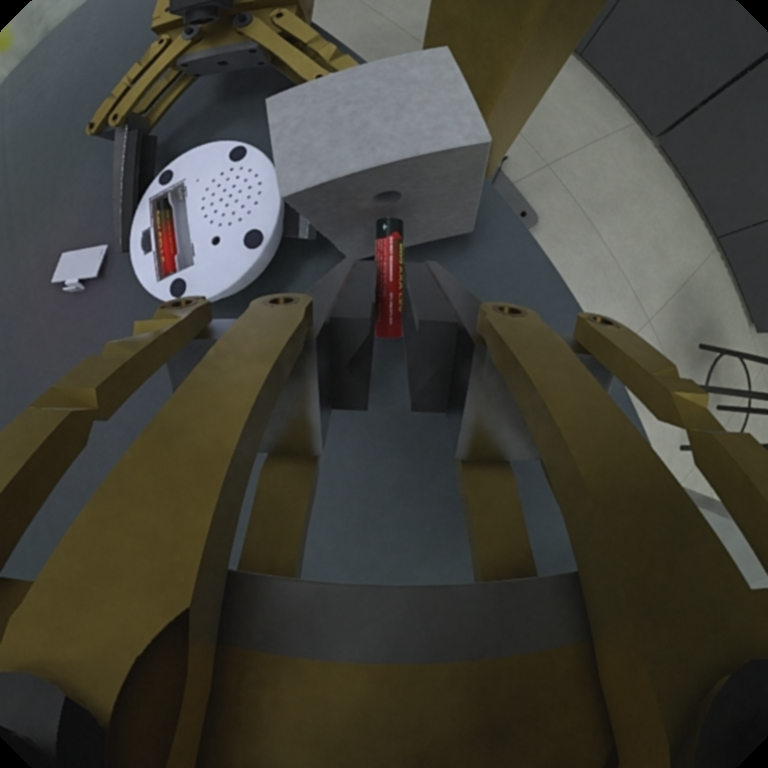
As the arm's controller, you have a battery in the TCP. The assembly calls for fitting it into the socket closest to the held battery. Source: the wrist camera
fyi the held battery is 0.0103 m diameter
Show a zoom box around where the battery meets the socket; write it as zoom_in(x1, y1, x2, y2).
zoom_in(300, 140, 470, 310)
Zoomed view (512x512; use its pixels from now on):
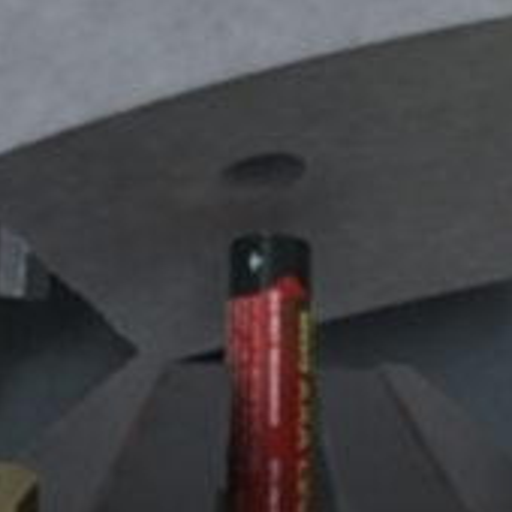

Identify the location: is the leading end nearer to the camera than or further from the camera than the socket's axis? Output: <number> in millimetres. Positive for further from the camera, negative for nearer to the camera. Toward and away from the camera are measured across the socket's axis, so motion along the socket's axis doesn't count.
8

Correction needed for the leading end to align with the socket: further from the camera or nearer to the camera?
nearer

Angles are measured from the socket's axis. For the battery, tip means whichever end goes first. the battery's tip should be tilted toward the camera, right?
no

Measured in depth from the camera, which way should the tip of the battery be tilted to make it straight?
Away from the camera

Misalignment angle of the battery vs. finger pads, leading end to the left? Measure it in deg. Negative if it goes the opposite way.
2

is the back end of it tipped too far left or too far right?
left

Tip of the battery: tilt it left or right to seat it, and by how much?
Left by 14°

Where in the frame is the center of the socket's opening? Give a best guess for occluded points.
(259, 176)

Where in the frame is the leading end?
(269, 234)

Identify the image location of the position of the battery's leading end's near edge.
(265, 225)

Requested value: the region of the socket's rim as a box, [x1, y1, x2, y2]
[212, 152, 306, 198]

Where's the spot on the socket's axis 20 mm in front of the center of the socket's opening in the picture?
(299, 330)

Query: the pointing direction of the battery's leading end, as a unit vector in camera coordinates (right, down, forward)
[0.01, -0.97, -0.23]

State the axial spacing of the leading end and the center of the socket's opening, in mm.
4

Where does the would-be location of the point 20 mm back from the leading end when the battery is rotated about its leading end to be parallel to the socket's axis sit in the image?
(308, 385)

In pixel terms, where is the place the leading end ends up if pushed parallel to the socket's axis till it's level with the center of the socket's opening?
(261, 204)

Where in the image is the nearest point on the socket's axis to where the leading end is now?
(267, 208)
